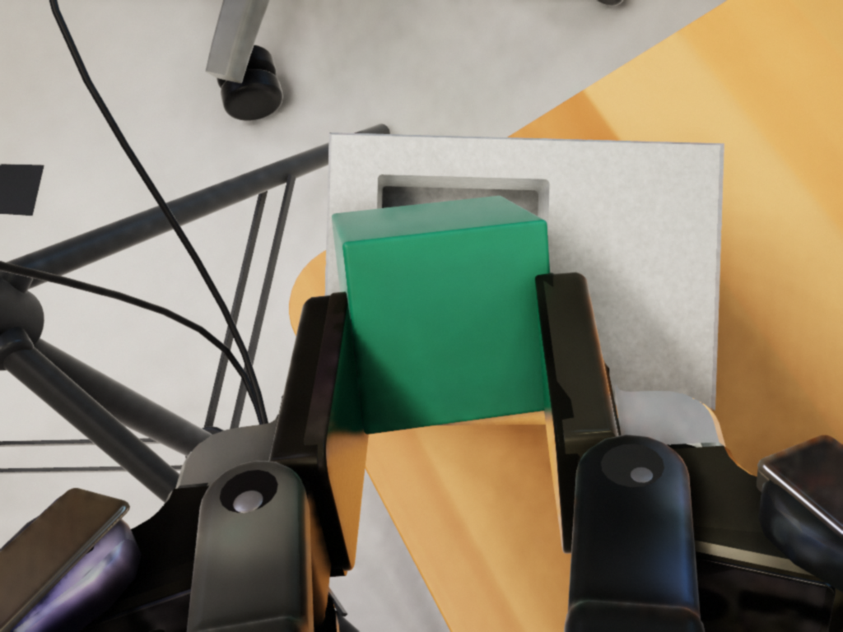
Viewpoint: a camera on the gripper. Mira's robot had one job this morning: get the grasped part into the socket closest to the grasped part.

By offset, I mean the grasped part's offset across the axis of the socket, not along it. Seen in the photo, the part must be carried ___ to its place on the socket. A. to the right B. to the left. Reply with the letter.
A
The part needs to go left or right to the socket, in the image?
Right
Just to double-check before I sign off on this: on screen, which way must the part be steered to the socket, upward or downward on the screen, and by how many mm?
Upward, 4.6 mm
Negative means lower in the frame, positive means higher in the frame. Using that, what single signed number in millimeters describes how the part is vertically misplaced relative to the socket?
-4.6 mm
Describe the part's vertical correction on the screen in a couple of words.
Move it up
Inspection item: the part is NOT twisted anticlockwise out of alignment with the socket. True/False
False
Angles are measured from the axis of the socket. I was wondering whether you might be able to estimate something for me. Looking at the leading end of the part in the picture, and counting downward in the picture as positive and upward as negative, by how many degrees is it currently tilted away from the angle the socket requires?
-12.8°
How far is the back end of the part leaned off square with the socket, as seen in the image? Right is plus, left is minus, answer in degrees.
8.4°
